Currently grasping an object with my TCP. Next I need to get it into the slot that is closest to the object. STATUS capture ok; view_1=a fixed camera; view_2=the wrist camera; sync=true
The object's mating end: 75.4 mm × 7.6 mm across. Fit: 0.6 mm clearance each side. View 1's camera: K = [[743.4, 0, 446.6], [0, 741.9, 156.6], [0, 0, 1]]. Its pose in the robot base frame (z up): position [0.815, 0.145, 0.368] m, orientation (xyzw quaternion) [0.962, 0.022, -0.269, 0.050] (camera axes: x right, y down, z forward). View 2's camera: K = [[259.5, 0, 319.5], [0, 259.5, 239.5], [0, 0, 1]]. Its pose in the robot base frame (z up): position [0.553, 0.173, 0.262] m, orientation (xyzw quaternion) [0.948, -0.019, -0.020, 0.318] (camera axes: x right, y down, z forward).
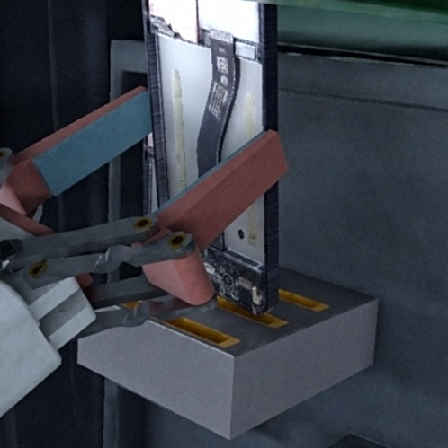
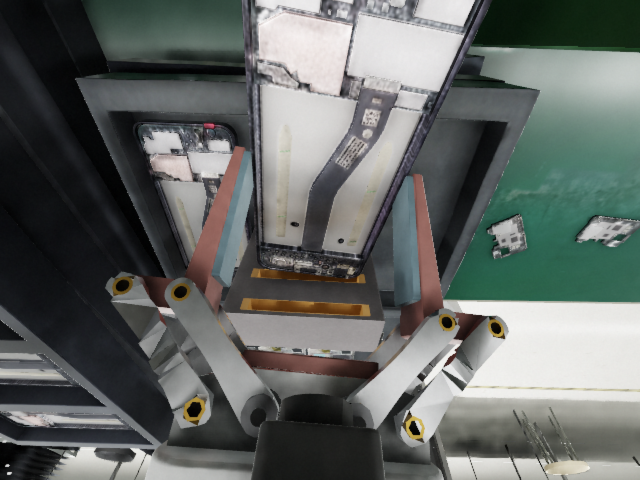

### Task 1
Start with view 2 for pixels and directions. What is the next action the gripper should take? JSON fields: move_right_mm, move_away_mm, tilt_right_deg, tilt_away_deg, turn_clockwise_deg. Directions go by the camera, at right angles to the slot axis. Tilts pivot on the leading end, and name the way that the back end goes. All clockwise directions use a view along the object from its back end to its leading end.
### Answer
{"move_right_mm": 0.0, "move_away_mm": 0.0, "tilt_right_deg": -6, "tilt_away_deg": 12, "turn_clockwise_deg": 0}
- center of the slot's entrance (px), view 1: [217, 301]
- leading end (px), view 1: [217, 290]
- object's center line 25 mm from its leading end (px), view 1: [216, 245]
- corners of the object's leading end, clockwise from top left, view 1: [167, 270], [179, 265], [272, 311], [260, 318]
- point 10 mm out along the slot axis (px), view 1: [218, 281]
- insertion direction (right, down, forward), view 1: [-0.10, 0.98, 0.16]
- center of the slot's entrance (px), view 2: [308, 275]
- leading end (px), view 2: [308, 270]
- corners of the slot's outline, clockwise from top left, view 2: [259, 269], [358, 274], [359, 282], [257, 277]
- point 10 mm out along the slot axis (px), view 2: [308, 266]
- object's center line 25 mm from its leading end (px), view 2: [312, 249]
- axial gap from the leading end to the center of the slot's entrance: 0.0056 m
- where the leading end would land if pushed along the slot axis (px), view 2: [308, 275]
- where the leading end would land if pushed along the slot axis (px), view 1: [217, 301]
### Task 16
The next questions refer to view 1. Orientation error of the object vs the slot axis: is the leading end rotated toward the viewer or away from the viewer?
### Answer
away
